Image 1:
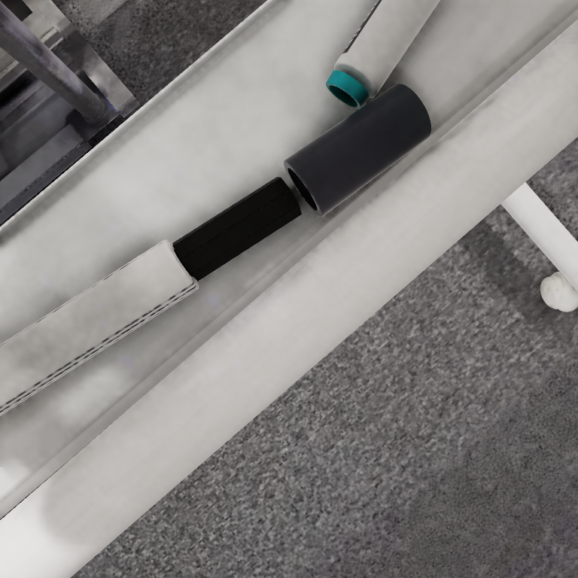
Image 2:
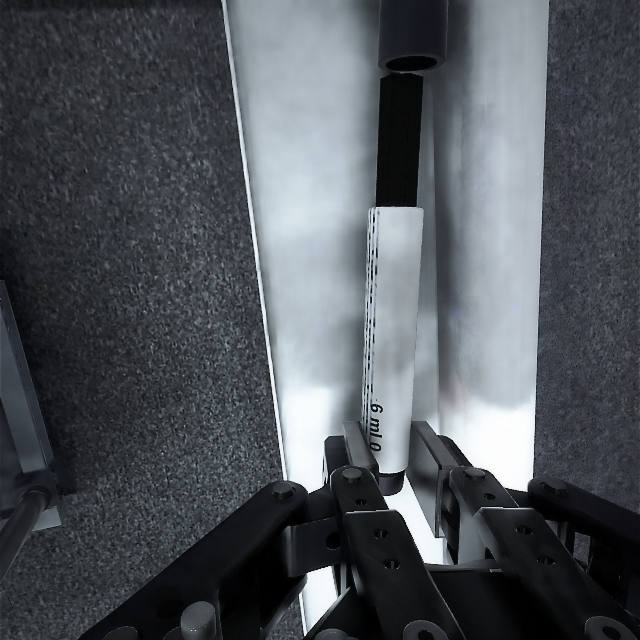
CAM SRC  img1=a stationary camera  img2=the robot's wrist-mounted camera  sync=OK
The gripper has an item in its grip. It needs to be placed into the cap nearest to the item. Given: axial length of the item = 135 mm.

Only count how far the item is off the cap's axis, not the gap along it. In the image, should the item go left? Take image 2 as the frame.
No

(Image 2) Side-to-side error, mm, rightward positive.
-2.6 mm

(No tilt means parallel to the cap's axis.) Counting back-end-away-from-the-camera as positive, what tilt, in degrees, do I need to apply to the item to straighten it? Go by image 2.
4 degrees

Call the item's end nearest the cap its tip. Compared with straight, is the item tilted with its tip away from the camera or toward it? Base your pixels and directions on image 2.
It's tilted with its tip away from the camera.

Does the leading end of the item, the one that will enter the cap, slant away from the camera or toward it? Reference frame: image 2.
away

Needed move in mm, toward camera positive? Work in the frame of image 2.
2.6 mm

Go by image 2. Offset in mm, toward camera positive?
-2.6 mm

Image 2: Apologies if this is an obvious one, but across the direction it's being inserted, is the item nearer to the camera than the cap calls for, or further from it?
further
